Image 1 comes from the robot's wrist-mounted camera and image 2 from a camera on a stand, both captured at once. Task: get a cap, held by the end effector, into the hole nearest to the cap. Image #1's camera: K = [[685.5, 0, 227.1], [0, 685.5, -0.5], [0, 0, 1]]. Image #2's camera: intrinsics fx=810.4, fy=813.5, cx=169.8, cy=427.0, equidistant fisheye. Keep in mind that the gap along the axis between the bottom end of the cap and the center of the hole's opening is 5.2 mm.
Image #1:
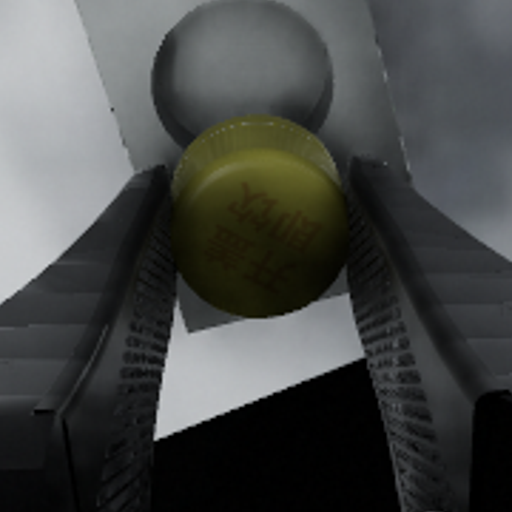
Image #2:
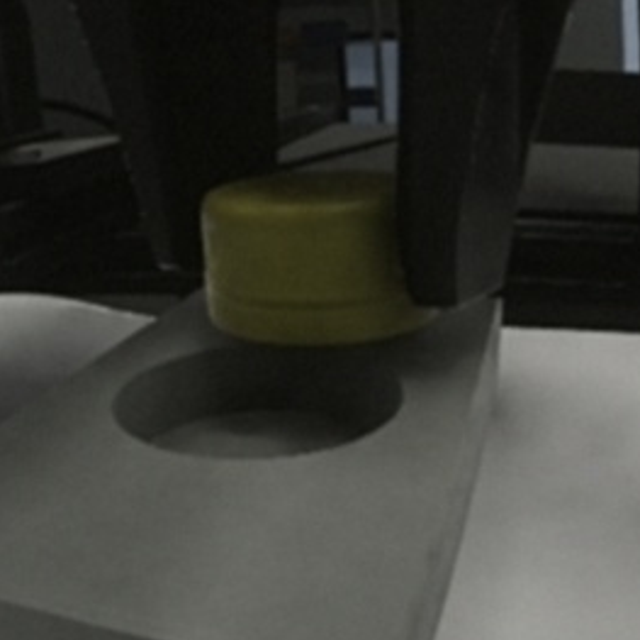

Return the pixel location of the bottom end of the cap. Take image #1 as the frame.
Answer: (255, 193)
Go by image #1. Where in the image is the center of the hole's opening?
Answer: (242, 85)
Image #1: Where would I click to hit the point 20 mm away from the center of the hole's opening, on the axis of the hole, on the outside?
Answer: (245, 126)
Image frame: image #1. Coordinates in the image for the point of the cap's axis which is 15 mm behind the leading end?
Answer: (260, 235)
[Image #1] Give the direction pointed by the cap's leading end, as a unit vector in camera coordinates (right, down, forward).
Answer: [-0.01, -0.18, 0.98]
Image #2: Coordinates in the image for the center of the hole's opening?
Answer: (257, 392)
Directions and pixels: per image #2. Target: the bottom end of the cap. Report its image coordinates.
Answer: (324, 305)
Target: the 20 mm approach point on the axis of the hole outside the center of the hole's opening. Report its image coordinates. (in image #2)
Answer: (247, 223)
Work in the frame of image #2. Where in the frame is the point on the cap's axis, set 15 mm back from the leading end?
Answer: (317, 195)
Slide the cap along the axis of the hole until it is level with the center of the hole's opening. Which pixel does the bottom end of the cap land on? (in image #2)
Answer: (325, 342)
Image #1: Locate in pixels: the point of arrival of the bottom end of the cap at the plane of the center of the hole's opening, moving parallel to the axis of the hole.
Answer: (254, 180)
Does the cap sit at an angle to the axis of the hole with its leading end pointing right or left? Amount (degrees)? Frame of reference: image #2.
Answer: Right, 1 deg
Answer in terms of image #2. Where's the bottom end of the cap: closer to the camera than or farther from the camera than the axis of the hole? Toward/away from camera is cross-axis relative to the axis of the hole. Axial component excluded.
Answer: Farther
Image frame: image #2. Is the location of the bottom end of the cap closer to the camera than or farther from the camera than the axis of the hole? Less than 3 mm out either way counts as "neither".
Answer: Farther
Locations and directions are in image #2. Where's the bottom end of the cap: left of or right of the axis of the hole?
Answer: Right
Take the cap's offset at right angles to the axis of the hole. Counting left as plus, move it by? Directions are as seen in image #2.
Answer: 8.9 mm
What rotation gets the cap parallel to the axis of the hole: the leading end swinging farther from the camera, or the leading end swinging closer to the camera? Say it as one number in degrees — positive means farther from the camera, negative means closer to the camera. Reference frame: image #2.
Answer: -1
